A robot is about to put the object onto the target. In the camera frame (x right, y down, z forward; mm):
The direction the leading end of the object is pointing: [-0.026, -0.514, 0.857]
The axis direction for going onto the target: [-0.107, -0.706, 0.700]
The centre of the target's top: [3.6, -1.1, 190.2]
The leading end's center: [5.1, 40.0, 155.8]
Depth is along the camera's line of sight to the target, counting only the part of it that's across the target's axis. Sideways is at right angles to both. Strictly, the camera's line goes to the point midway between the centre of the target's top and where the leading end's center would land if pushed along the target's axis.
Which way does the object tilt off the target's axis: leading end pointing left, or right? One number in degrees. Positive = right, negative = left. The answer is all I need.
3

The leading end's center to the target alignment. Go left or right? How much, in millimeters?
5 mm right

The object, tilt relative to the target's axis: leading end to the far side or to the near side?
Far side

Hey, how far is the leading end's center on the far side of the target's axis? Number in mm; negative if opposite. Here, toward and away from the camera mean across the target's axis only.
4
